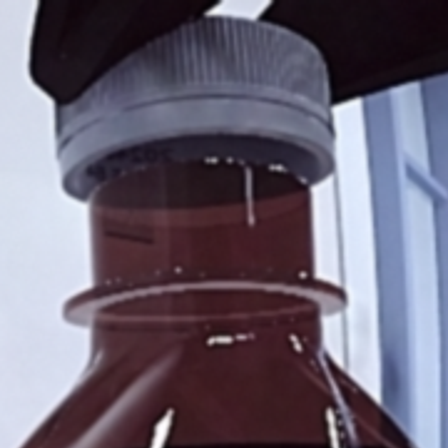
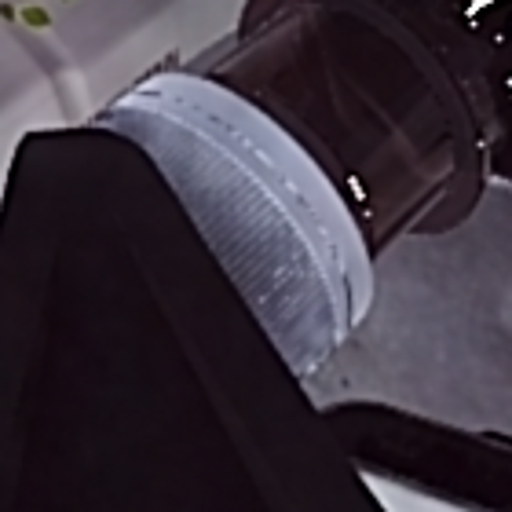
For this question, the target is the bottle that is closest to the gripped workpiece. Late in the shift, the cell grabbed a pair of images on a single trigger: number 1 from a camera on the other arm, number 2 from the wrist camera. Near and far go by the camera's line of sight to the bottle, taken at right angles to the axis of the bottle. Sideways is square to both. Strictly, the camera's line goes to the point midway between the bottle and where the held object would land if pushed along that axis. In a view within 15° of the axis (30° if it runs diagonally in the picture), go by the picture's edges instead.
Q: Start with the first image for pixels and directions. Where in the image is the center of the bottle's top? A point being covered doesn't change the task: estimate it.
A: (200,196)

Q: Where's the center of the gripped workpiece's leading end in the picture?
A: (198,175)

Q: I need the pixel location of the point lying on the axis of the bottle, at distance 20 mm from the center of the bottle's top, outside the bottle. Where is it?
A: (194,62)

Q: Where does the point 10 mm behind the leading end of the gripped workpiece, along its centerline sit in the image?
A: (192,104)

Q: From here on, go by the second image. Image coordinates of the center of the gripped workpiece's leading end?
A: (248,204)

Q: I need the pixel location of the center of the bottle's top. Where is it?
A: (268,185)

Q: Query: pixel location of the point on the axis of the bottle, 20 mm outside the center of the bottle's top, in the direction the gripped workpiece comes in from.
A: (121,314)

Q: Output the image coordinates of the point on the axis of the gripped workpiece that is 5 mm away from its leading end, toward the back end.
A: (212,237)

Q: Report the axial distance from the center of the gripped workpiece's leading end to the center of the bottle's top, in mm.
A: 2.9

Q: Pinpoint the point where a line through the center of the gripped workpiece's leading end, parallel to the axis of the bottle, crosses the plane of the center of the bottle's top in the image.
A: (268,186)

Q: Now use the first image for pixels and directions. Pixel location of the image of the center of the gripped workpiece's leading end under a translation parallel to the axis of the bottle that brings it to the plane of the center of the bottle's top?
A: (199,196)

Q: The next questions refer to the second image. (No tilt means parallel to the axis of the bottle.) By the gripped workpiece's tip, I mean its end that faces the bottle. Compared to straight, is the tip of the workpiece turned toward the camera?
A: Yes

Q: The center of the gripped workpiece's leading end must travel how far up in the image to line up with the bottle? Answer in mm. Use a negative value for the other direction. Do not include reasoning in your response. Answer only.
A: 0.1
